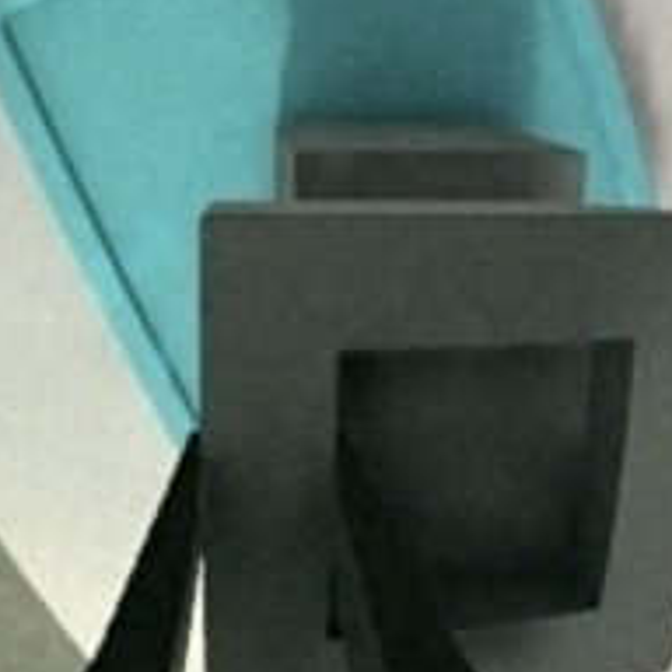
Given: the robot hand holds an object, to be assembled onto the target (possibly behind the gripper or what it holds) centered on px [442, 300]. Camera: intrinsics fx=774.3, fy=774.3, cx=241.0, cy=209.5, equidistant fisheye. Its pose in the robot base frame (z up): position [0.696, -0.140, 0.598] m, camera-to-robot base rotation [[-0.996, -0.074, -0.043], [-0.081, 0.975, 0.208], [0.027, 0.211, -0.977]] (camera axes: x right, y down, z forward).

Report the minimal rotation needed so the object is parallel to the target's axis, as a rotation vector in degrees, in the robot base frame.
[-10, -1, 0]
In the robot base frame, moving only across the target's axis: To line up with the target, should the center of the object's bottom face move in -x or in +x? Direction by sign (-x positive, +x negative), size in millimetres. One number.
+23.2
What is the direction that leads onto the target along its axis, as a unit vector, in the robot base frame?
[0.00, 0.00, -1.00]
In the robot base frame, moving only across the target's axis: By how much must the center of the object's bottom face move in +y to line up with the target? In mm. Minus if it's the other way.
-10.2
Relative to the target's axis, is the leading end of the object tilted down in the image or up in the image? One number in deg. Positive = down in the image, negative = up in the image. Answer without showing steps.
+10
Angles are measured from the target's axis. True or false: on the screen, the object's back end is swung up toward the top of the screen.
True
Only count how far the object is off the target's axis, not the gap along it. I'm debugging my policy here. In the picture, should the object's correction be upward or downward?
Upward
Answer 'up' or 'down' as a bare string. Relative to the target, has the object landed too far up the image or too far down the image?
down
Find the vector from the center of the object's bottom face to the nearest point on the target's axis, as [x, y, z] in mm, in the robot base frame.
[-23.2, -10.2, 0.0]
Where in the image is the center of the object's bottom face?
x=385, y=376
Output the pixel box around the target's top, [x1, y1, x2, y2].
[289, 150, 589, 441]
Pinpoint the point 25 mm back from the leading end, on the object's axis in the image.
x=408, y=403
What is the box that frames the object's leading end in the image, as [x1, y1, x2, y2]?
[209, 200, 553, 539]
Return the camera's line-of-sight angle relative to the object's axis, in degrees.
19°
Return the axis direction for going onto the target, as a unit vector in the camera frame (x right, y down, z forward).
[-0.03, -0.21, 0.98]
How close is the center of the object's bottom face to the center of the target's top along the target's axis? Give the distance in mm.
Unclear from this far: probably 22 to 46 mm. A closer look would settle it.
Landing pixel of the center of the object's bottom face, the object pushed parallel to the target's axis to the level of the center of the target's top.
x=362, y=329
